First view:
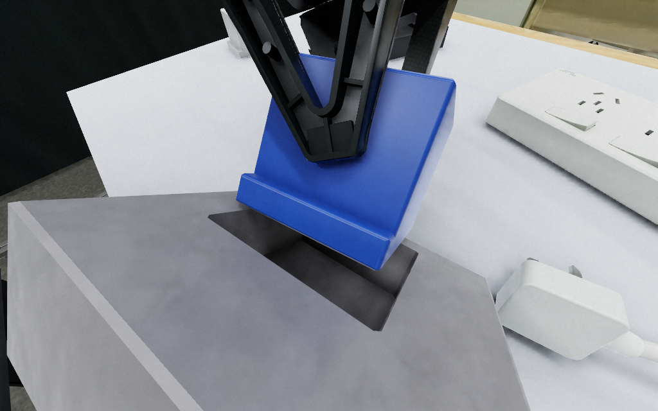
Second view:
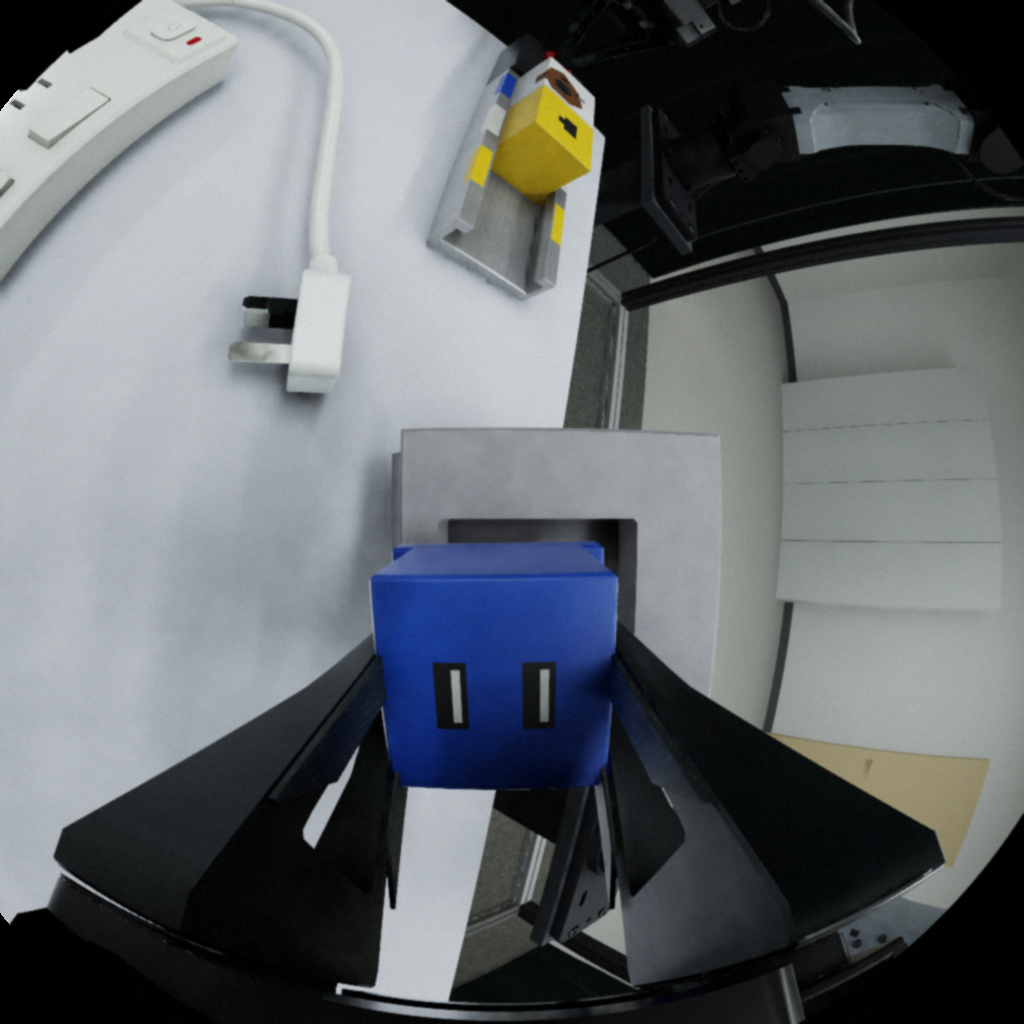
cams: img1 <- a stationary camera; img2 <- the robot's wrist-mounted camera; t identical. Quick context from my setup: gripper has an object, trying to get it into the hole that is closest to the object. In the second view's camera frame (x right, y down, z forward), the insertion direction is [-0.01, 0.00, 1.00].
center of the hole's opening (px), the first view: (333, 237)
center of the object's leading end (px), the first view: (337, 218)
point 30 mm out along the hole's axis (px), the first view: (371, 144)
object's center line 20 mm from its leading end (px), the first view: (355, 164)
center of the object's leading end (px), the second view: (499, 624)
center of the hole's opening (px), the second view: (538, 604)
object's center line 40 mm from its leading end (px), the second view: (495, 688)
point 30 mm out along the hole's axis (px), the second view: (548, 632)
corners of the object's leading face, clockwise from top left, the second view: (398, 543), (598, 540), (593, 695), (409, 697)
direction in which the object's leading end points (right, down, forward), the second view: [-0.01, -0.06, 1.00]
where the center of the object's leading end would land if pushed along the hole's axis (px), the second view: (499, 622)
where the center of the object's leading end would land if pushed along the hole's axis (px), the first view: (334, 224)
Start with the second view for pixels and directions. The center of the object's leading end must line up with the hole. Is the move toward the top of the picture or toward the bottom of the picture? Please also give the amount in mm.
up, 5 mm
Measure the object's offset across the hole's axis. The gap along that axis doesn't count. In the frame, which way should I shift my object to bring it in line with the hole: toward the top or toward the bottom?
top
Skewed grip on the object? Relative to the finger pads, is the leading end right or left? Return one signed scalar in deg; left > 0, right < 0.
0
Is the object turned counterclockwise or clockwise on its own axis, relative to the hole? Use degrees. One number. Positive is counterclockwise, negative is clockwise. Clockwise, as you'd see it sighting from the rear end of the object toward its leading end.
1
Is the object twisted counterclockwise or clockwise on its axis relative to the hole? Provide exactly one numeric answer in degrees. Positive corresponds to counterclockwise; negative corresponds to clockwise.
1
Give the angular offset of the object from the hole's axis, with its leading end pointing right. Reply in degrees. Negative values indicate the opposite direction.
0
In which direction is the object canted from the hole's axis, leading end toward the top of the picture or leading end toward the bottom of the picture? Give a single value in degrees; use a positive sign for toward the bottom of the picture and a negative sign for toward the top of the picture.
-3
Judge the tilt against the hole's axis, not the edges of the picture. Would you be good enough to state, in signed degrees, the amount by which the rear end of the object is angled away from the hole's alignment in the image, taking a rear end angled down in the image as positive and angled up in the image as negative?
+3°
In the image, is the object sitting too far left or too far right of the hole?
Left
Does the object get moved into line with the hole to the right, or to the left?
right
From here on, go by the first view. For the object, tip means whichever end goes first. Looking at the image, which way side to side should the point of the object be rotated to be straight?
Left
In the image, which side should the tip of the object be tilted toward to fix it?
Left
